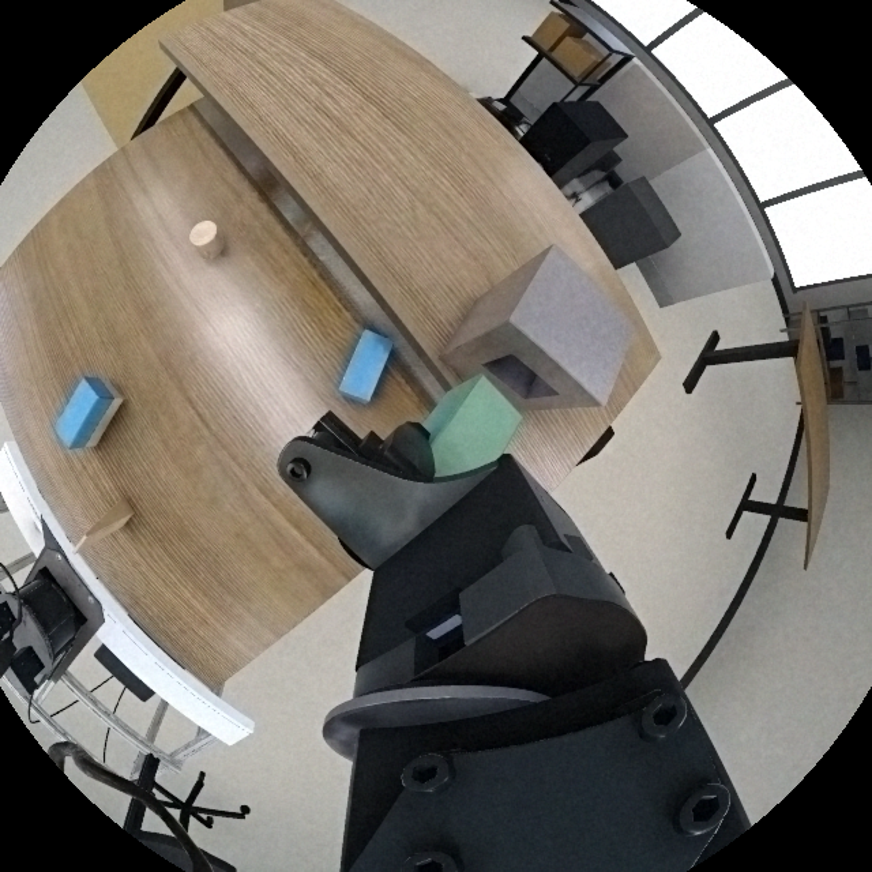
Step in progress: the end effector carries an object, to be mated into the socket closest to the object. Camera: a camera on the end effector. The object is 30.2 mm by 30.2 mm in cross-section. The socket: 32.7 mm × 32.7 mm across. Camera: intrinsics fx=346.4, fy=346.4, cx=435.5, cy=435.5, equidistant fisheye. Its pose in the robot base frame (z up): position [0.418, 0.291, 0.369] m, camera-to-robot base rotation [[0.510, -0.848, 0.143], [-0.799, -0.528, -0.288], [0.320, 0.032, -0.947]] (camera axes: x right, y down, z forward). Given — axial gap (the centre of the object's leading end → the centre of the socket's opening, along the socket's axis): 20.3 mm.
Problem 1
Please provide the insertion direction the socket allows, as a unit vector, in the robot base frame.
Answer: [1.00, 0.00, 0.00]

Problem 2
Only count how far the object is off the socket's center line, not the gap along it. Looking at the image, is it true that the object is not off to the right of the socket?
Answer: Yes

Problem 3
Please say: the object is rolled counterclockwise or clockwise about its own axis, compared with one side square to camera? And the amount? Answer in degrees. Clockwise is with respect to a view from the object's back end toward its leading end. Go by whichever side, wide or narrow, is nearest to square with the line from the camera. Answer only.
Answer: 21° clockwise

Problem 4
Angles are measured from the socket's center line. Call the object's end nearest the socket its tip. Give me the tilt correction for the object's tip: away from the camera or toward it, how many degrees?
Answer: Toward the camera, 19°

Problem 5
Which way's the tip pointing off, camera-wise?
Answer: Away from the camera.

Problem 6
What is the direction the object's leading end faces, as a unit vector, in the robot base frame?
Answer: [0.94, -0.16, -0.29]
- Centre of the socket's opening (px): [519, 378]
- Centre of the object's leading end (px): [485, 403]
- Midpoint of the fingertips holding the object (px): [434, 477]
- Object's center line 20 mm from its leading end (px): [465, 432]
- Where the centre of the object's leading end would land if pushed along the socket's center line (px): [503, 370]
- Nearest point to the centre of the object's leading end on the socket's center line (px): [500, 412]
